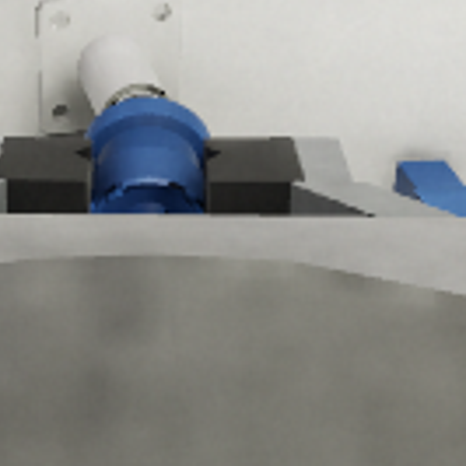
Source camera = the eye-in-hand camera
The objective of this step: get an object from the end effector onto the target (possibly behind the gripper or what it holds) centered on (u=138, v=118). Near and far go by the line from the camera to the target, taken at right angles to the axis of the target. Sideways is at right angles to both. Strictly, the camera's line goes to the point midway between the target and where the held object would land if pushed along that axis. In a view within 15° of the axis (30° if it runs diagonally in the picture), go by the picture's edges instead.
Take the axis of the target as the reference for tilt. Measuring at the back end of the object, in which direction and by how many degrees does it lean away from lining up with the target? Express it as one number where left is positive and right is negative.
+15°

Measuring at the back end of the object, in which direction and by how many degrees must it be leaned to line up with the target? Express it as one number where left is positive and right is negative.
-15°

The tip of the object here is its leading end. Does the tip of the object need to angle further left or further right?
Further left

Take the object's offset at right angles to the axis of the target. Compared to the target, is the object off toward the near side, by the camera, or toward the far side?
Toward the far side, 2.5 mm.
